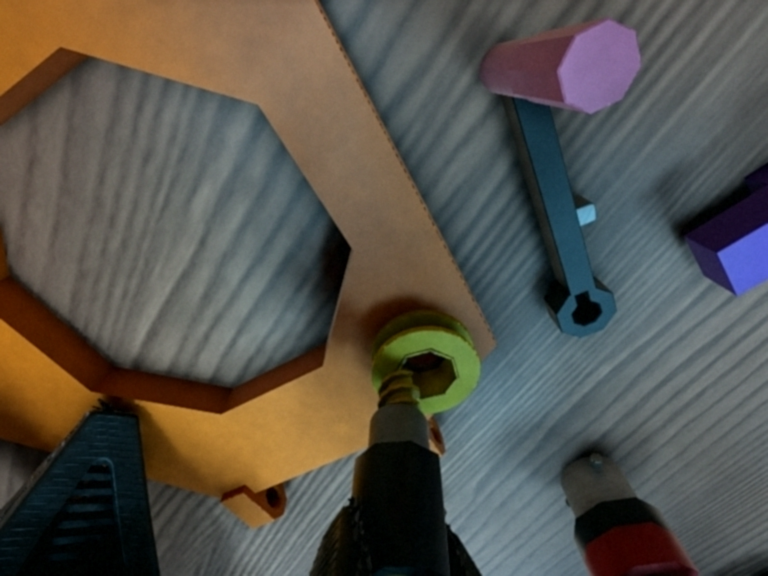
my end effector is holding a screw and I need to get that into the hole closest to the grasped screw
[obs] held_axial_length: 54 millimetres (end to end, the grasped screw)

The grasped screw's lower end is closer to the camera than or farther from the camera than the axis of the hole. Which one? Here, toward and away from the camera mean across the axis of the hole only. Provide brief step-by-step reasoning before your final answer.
Leading end at (399, 380), hole at (426, 376)
Gap along the axis ≈ 2.2 mm
Pushed straight in, it lands at (398, 375)
Its miss has a component of 3.6 px closer to the camera
Scale that way ≈ 2.48 px/mm
Offset = 3.6 / 2.48 = 1.5 mm
Answer: Closer
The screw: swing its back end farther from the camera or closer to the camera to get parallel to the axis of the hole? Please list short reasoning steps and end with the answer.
Leading end at (399, 380)
30 mm back along its center line: (398, 474)
If it were straight, that would be at (406, 466)
The difference has a component of 7.8 px farther from the camera
At about 2.73 px/mm, that's 7.8 / 2.73 = 2.9 mm
Its back end leans asin(2.9 / 30) = 6° that way, so its leading end points closer to the camera
Answer: Closer
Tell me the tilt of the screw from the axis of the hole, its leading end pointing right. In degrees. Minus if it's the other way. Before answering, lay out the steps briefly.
Leading end at (399, 380)
30 mm back along its center line: (398, 474)
If it were straight, that would be at (406, 466)
The difference has a component of 9.1 px left
At about 4.14 px/mm, that's 9.1 / 4.14 = 2.2 mm
Its back end leans asin(2.2 / 30) = 4° that way, so its leading end points right
Answer: +4
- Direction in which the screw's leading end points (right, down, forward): [0.03, -0.57, 0.82]
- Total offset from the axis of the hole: 8.5 mm
